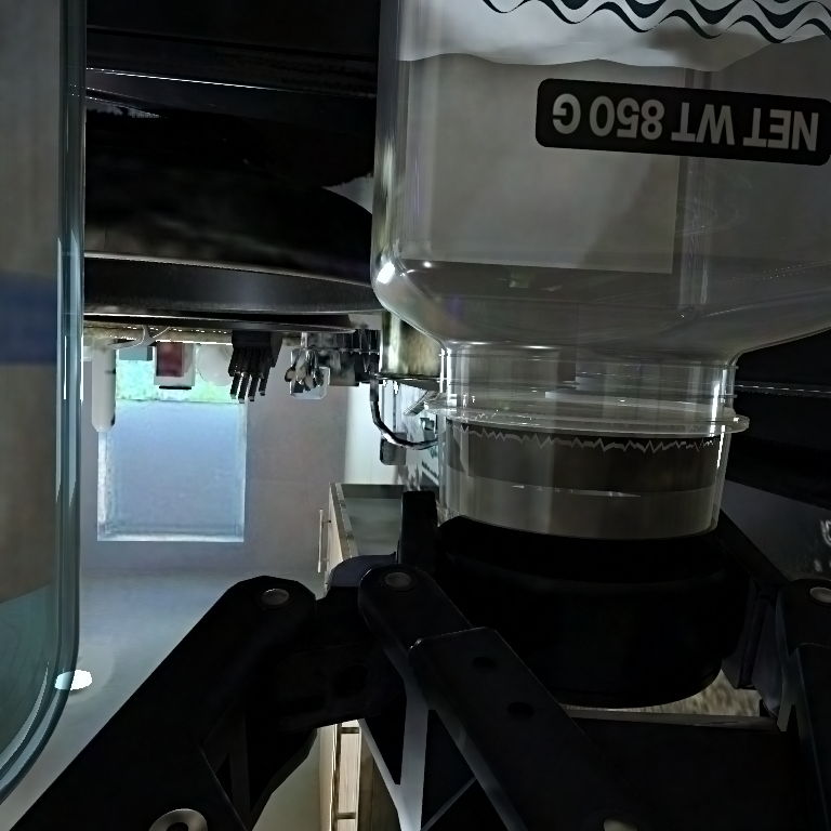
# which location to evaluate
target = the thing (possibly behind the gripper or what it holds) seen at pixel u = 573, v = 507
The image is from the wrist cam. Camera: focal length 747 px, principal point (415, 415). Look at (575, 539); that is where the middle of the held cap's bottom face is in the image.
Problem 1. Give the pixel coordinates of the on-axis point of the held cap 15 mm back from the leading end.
(571, 615)
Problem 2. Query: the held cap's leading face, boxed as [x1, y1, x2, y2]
[434, 507, 729, 586]
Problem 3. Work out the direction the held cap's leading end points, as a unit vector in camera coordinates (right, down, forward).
[0.04, -0.99, -0.10]
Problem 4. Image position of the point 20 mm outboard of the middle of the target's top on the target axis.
(566, 615)
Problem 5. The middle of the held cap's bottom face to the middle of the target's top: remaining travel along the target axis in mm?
7.6 mm
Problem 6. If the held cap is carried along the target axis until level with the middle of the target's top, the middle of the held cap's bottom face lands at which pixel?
(578, 500)
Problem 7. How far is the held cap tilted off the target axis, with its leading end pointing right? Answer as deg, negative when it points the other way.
0
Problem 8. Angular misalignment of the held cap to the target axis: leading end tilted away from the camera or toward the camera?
Toward
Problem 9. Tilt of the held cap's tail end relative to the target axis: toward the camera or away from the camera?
Away
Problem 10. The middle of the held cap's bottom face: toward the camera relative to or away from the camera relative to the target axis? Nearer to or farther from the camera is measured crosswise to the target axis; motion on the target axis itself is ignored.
Away
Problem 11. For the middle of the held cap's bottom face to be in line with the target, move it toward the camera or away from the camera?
Toward
